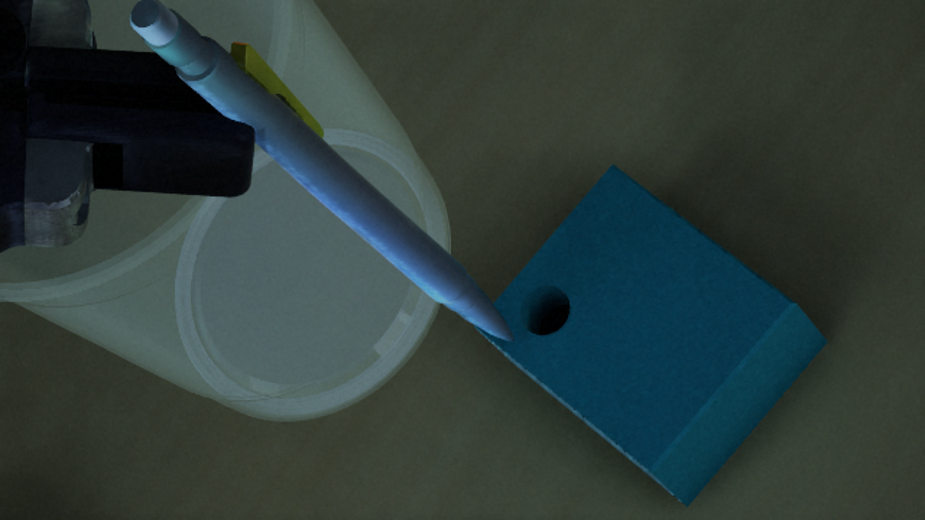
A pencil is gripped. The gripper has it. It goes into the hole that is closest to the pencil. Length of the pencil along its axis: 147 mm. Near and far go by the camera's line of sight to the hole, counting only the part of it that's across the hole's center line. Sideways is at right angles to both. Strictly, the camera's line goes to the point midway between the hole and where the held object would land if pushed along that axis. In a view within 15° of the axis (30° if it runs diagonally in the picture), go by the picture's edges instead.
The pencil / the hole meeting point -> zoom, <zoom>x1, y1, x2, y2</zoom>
<zoom>400, 220, 620, 440</zoom>
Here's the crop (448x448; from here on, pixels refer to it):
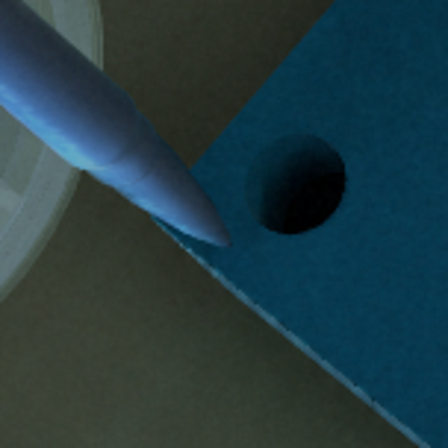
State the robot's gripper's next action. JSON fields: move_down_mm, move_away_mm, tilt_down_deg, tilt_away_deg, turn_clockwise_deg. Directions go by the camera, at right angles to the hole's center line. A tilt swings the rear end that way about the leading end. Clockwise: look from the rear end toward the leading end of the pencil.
{"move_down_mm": -8.6, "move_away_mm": 0.2, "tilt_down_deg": -1, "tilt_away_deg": -1, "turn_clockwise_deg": 0}
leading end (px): [228, 244]
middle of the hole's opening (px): [295, 183]
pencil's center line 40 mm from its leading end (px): [60, 91]
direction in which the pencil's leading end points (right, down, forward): [0.40, 0.37, 0.84]
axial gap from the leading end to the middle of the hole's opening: 1 mm
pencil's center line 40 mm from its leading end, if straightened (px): [68, 91]
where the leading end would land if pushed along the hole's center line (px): [233, 248]
